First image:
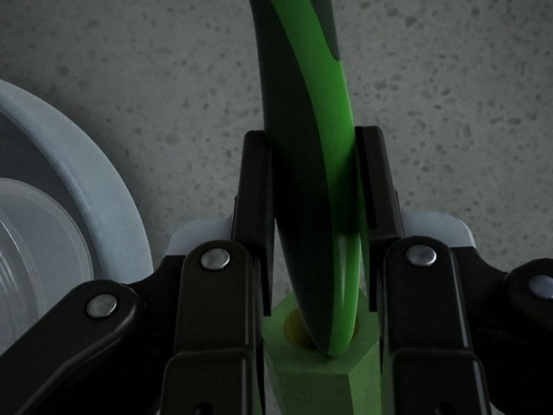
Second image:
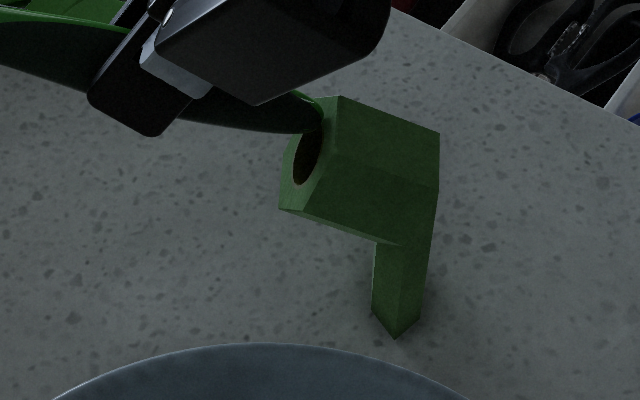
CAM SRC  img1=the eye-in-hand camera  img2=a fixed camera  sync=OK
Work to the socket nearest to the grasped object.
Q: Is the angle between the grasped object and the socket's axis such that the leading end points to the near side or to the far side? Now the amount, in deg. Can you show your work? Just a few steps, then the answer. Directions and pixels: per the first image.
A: Leading end at (335, 351)
50 mm back along its center line: (312, 184)
If it were straight, that would be at (311, 199)
The difference has a component of 16.1 px to the far side
At about 2.44 px/mm, that's 16.1 / 2.44 = 6.6 mm
Its back end leans asin(6.6 / 50) = 8° that way, so its leading end points to the near side
So: Near side, 8 deg
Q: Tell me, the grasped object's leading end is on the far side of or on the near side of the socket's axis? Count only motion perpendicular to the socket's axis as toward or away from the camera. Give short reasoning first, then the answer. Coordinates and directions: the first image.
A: The first image: leading end at (335, 351), socket at (320, 325)
The second image: leading end at (323, 119), socket at (307, 152)
Let g be the gap along the axis, d the offset away from the first image's camera, and s the offset to the right in the first image
s ≈ 2.8 mm
In the first image it looks -7.3 mm out along the axis: 0.69 g + 0.72 d - 0.01 s = -7.3
In the second image it looks -10.0 mm across the axis (down is positive): 0.78 d - 0.62 s = -10.0
Solving: g = 0.5 mm, d = -10.6 mm
So: Near side
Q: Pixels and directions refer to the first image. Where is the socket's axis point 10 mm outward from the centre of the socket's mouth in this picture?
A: (316, 300)
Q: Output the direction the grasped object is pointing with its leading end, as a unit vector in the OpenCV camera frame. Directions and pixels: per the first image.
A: [0.15, 0.88, 0.45]
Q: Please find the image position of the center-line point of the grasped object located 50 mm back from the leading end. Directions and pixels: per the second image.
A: (146, 73)
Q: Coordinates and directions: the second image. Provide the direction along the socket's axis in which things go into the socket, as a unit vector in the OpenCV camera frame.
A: [0.88, 0.30, 0.37]
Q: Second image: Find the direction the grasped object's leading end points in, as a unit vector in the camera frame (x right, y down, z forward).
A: [0.93, 0.23, 0.28]
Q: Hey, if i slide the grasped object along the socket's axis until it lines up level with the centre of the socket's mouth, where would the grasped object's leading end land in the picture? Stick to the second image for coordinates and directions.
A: (324, 120)
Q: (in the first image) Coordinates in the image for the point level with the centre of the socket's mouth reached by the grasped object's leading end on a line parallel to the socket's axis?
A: (335, 352)
